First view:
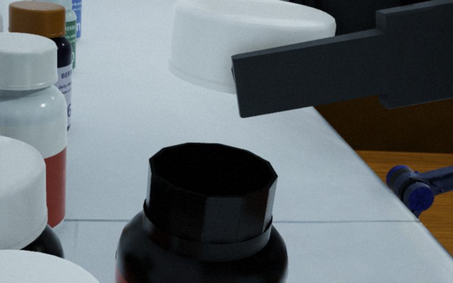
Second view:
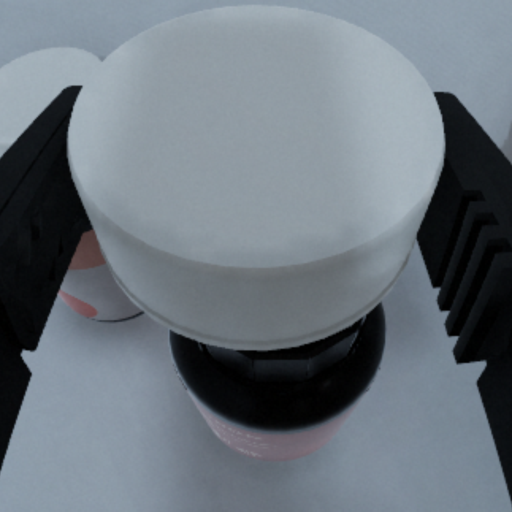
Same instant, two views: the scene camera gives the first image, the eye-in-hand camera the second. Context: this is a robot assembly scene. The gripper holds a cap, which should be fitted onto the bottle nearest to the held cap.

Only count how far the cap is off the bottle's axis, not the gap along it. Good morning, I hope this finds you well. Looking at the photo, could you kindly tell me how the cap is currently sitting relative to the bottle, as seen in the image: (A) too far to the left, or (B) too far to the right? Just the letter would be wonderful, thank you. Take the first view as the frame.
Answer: B
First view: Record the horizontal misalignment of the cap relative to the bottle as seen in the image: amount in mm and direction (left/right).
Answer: 7.1 mm right
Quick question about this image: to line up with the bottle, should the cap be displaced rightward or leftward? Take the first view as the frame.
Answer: It should be displaced leftward.
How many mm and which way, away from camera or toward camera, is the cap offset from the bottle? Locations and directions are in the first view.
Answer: 2.5 mm toward the camera.
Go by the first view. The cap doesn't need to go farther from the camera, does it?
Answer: Yes, it does.
